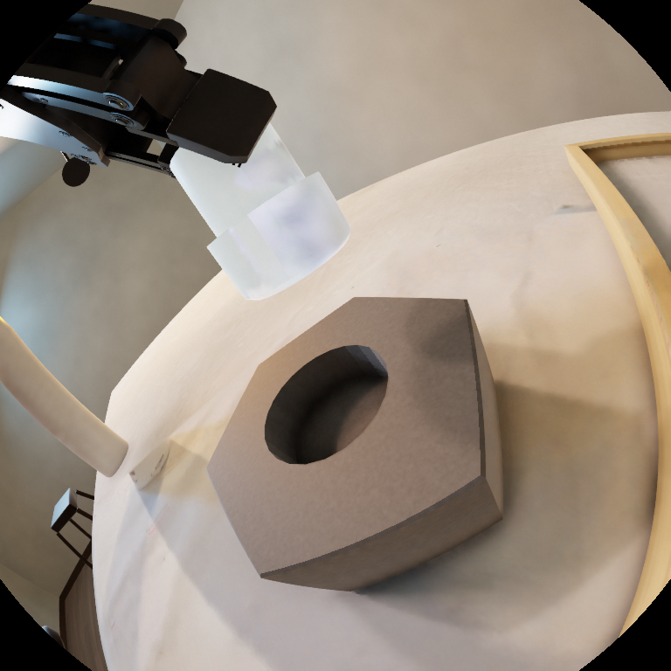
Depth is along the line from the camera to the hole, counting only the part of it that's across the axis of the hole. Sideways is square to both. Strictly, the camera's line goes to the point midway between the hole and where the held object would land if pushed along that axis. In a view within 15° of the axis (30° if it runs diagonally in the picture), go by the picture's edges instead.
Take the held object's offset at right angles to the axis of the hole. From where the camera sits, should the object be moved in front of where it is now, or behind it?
in front
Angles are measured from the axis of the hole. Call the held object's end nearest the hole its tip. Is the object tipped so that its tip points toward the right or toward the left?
Its tip points toward the left.
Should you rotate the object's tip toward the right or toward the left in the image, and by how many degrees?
Toward the right, 3°
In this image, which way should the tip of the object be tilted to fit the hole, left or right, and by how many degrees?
Right, 3 degrees
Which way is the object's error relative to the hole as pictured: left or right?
Right
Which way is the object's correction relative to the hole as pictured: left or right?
Left
